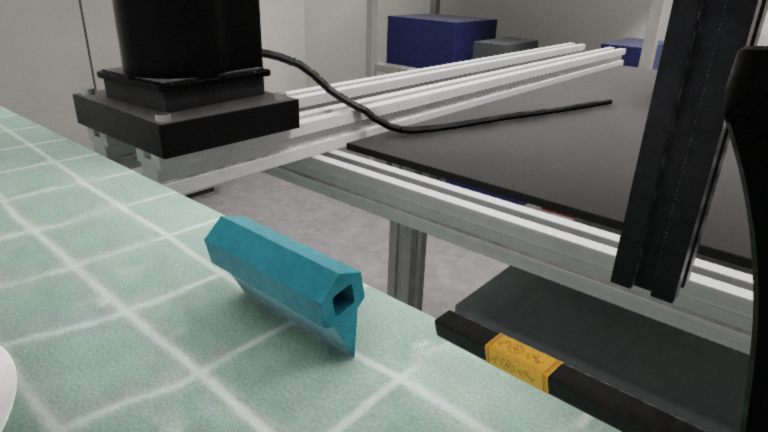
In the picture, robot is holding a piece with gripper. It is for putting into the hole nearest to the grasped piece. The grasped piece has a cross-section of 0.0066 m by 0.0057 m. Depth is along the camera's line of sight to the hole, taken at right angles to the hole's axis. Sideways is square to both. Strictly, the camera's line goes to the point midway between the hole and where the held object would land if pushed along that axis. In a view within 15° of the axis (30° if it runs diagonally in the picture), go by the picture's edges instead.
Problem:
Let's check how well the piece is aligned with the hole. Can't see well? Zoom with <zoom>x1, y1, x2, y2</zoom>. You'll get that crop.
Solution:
<zoom>280, 110, 580, 410</zoom>
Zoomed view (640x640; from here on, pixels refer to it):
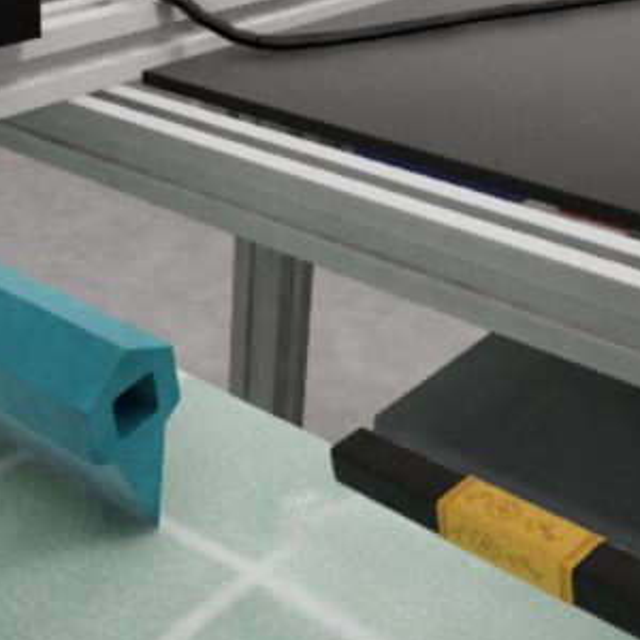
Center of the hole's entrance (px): (136, 405)
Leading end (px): (346, 452)
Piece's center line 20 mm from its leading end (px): (470, 513)
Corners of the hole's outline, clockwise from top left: (110, 401), (152, 368), (159, 408), (118, 442)
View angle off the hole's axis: 54°
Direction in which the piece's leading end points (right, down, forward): [-0.64, -0.21, 0.74]
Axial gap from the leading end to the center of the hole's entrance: 29.1 mm
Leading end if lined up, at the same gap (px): (303, 493)
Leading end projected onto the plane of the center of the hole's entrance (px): (180, 371)
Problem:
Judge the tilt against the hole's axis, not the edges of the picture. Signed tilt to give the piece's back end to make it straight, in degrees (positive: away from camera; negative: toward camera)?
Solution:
+12°
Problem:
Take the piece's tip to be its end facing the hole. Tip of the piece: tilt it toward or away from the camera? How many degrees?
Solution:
Toward, 12°
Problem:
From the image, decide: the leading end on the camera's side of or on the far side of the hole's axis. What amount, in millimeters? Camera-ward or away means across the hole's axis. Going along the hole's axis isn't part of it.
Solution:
5.7 mm to the far side
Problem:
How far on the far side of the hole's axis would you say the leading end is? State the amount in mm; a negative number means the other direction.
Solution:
5.7
